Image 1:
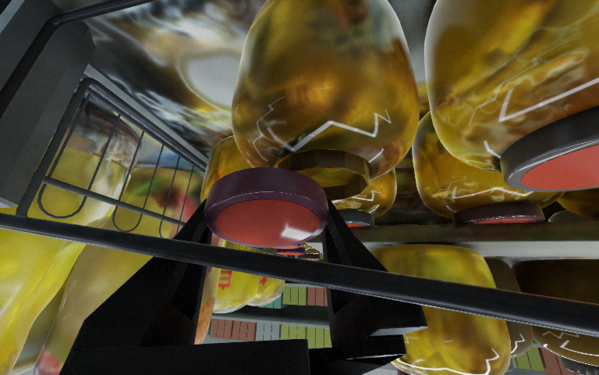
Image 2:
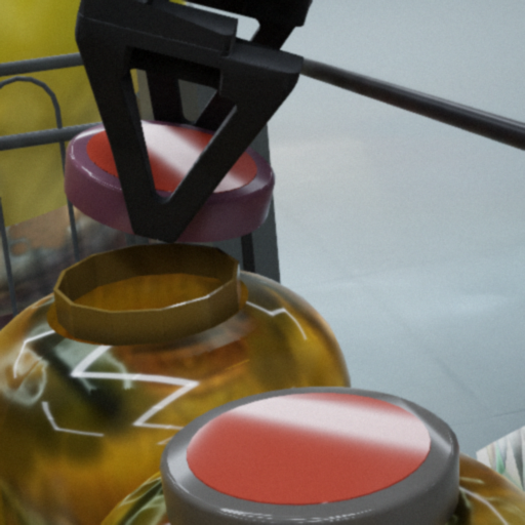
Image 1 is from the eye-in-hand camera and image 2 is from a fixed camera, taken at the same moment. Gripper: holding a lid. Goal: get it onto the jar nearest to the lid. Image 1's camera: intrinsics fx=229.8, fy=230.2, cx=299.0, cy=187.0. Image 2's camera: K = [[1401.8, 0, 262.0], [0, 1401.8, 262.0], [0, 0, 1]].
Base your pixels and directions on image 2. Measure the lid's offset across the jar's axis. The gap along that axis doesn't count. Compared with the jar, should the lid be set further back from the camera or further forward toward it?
Further forward
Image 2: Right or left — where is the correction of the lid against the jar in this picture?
Left
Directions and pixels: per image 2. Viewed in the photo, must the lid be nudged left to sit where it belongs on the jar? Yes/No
Yes
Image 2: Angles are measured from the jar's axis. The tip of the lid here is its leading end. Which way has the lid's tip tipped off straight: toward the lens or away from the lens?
Away from the lens, by 6°.
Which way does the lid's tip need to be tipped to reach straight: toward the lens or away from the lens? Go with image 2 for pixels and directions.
Toward the lens, by 6°.
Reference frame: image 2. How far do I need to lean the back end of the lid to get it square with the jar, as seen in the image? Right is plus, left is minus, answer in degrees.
-13°
